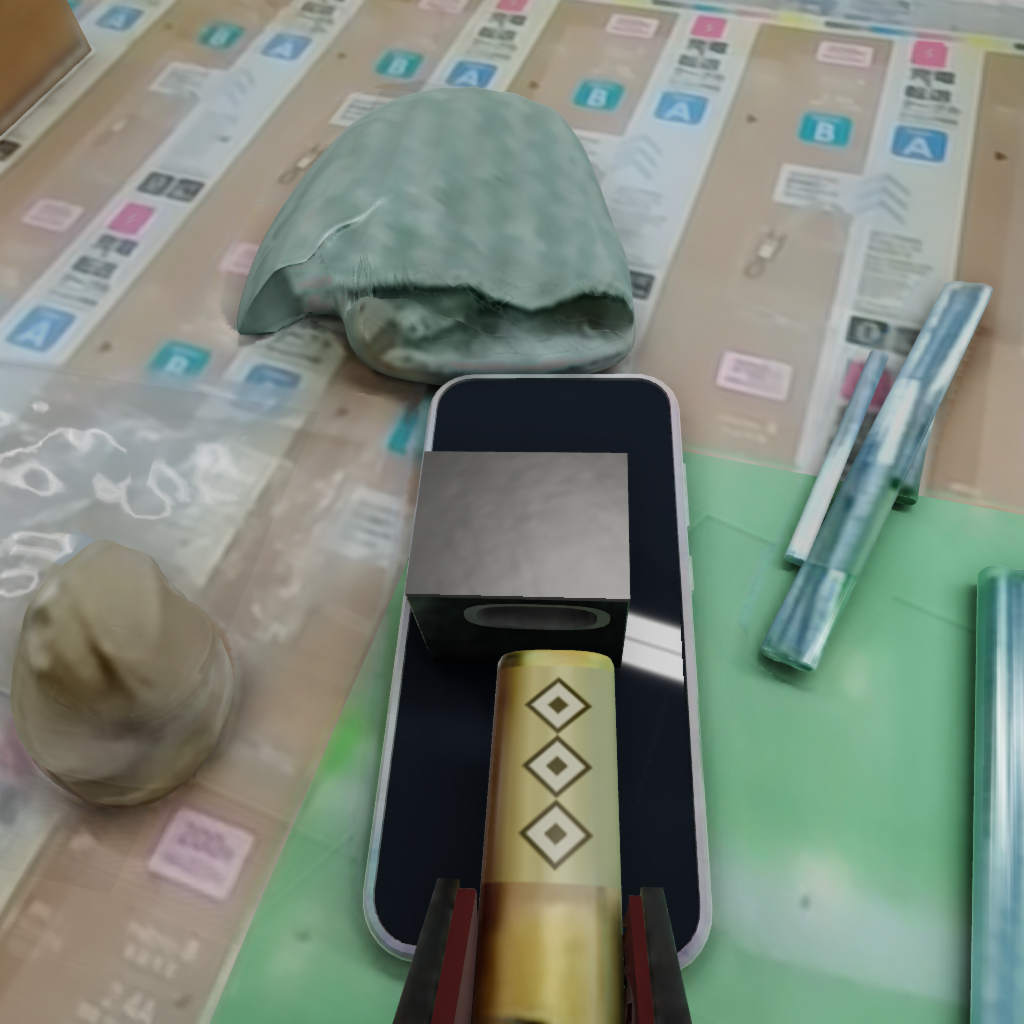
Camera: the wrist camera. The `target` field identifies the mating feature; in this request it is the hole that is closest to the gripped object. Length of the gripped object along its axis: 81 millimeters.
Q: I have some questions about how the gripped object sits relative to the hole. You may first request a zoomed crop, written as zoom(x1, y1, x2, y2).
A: zoom(170, 404, 790, 1024)
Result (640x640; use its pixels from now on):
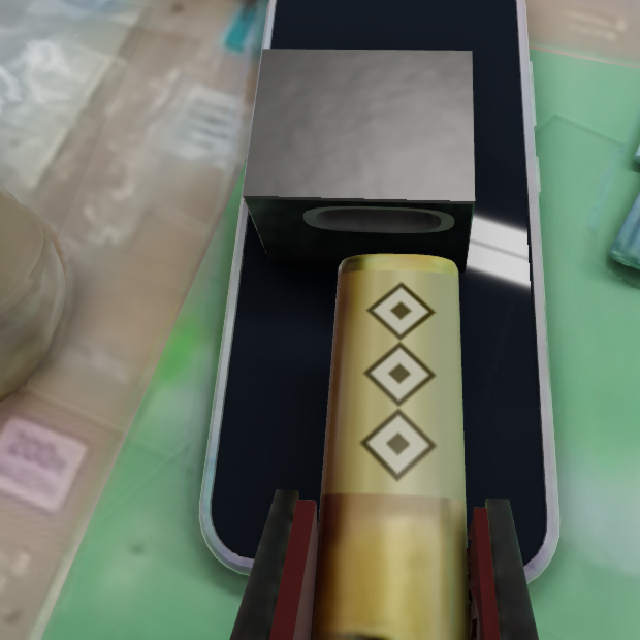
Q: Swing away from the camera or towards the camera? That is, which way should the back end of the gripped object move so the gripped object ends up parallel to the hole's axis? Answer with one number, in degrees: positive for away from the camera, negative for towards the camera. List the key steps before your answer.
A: If it were straight, the gripped object would be seen about 69° from end-on
It's seen about 58° from end-on
Its back end leans 69 - 58 = 11° towards the camera, so its leading end points away from the camera
Answer: 11
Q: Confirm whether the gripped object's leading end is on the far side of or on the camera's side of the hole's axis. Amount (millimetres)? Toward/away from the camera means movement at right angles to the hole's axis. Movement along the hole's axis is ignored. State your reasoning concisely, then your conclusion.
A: Leading end at [398, 263], hole at [378, 220]
Gap along the axis ≈ 12.1 mm
Pushed straight in, it lands at [400, 209]
Its miss has a component of 12.0 px towards the camera
Scale that way ≈ 1.93 px/mm
Offset = 12.0 / 1.93 = 6.2 mm
Answer: Camera's side, 6.2 mm
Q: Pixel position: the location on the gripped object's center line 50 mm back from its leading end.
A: [392, 527]
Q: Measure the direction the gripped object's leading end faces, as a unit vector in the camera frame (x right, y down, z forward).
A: [0.06, -0.74, 0.67]
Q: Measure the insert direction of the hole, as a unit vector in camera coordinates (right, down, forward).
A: [0.06, -0.85, 0.52]
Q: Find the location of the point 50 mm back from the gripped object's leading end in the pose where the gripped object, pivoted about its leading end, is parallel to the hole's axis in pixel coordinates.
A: [389, 538]
